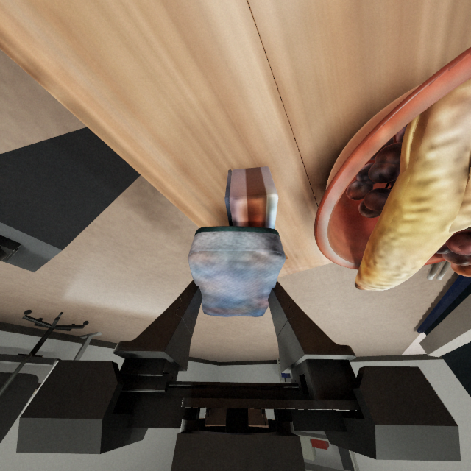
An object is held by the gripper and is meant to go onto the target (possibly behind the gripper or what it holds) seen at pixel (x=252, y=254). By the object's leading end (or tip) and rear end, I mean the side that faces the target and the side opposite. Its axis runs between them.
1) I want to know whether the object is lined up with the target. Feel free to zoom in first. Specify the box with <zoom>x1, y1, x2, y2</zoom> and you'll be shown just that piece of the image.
<zoom>150, 150, 350, 350</zoom>
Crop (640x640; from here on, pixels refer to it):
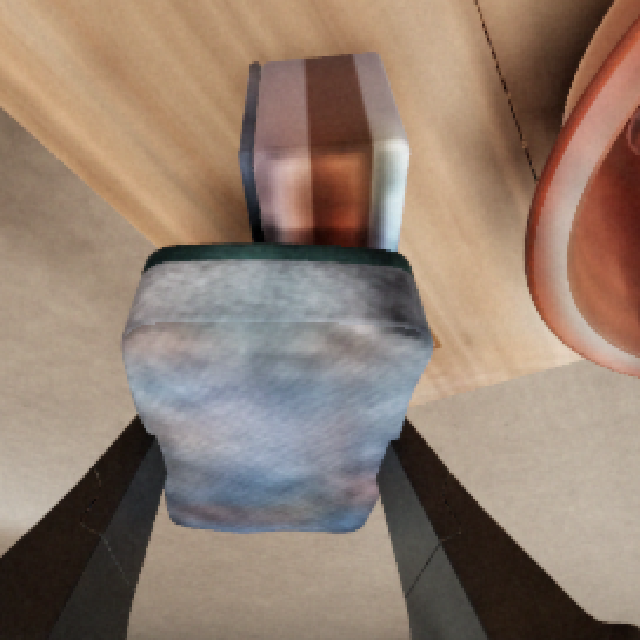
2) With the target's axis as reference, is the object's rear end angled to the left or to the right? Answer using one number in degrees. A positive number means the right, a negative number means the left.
1
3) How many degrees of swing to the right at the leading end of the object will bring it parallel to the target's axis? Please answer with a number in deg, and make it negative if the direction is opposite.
1
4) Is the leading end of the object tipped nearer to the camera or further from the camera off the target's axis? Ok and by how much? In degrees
3 degrees further
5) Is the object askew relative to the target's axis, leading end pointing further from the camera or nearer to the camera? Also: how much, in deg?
3 degrees further
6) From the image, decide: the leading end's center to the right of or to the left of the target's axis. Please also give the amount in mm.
17.9 mm left
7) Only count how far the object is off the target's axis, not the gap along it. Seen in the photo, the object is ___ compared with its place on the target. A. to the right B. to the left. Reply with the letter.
B
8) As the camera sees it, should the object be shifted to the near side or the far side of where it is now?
the near side
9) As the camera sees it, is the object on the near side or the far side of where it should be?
the far side
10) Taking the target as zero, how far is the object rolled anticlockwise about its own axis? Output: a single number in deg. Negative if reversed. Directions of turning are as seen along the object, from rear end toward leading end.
-7
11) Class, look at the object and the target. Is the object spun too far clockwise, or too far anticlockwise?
clockwise
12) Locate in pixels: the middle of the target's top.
(328, 333)
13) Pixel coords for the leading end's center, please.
(273, 376)
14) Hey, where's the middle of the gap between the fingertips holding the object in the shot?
(279, 391)
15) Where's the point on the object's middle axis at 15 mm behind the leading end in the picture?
(272, 419)
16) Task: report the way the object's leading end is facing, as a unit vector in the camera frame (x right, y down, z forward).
[0.01, -0.67, 0.74]
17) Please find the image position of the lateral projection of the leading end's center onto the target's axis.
(331, 371)
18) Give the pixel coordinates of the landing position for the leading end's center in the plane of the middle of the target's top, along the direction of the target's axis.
(274, 338)
